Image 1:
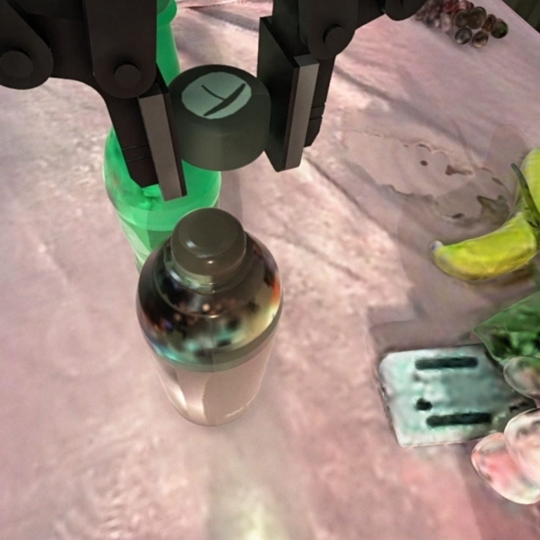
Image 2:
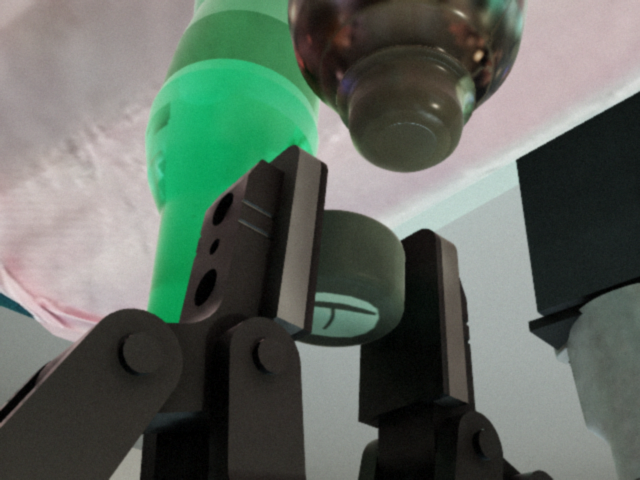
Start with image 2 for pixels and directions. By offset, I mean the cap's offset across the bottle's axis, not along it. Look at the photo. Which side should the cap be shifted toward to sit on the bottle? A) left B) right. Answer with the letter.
B
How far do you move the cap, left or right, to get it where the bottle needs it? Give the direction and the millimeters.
14.3 mm right
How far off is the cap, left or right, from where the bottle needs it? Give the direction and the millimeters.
14.3 mm left
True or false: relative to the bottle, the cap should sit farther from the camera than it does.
False
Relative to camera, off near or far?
Far
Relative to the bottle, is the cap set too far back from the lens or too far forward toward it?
Too far back from the lens, 2.8 mm.
